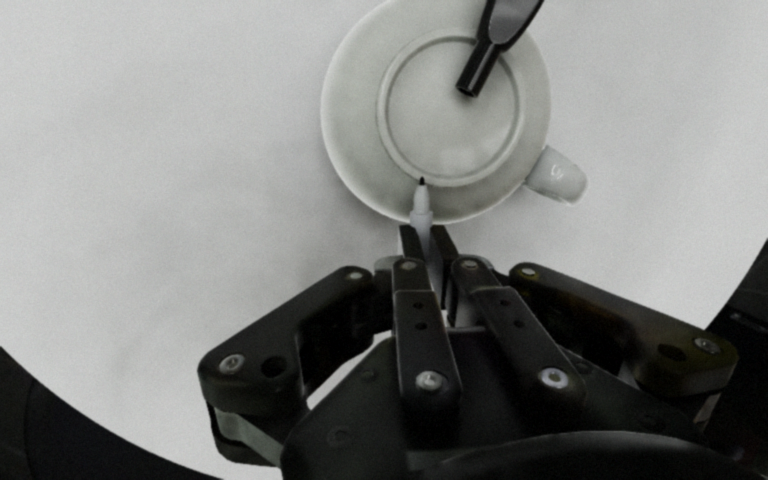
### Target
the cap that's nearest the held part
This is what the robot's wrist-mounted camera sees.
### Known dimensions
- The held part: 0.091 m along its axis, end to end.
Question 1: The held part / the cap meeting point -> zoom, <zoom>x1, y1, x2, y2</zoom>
<zoom>280, 30, 520, 270</zoom>
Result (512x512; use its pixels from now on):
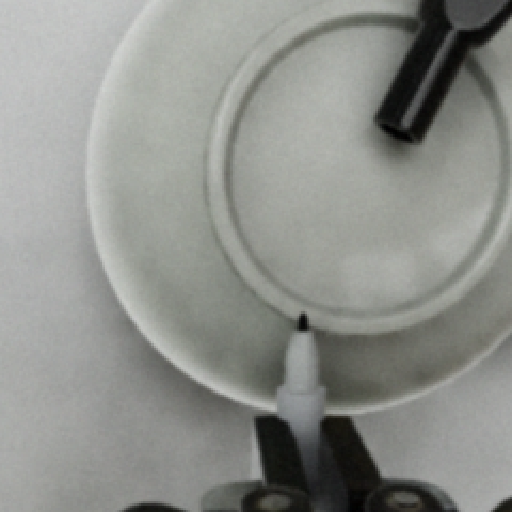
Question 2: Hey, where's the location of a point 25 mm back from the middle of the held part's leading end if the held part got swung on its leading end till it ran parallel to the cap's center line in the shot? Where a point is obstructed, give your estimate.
(246, 420)
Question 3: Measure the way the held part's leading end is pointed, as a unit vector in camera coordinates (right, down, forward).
[0.00, -0.96, -0.29]
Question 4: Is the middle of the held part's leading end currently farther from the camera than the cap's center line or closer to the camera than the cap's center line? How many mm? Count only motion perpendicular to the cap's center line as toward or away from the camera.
Farther, 4.4 mm
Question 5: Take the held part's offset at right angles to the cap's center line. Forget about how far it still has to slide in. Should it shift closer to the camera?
Yes
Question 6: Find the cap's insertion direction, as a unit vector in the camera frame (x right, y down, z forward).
[0.45, -0.87, -0.21]
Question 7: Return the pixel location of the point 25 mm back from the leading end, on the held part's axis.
(300, 431)
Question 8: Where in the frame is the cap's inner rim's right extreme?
(414, 141)
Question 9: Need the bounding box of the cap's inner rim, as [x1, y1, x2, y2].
[378, 122, 414, 142]
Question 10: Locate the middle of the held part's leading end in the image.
(303, 310)
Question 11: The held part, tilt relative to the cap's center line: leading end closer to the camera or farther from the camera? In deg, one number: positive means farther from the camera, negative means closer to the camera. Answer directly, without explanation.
-7
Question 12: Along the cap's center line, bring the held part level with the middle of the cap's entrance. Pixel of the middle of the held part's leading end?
(393, 136)
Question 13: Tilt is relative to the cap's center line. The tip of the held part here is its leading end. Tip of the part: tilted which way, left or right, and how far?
26° to the left
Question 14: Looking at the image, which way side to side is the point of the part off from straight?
Left
